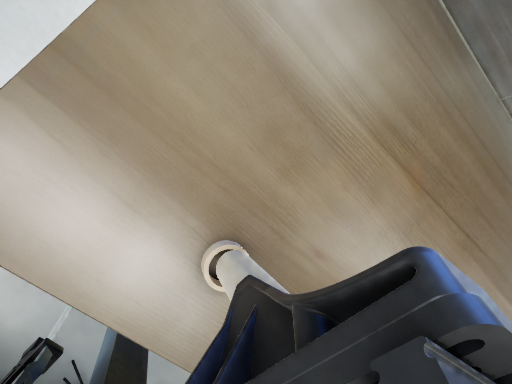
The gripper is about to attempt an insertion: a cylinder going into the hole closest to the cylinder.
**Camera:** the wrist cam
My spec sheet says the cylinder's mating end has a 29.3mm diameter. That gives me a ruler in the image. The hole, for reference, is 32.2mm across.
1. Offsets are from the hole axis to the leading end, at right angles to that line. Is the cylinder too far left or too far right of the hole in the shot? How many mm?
Right, 3 mm
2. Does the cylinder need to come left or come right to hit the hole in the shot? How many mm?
Left, 3 mm
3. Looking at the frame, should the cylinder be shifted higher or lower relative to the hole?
Lower
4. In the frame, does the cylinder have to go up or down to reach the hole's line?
It has to go down in the frame.
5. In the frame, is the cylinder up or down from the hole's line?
It's up from the line in the frame.
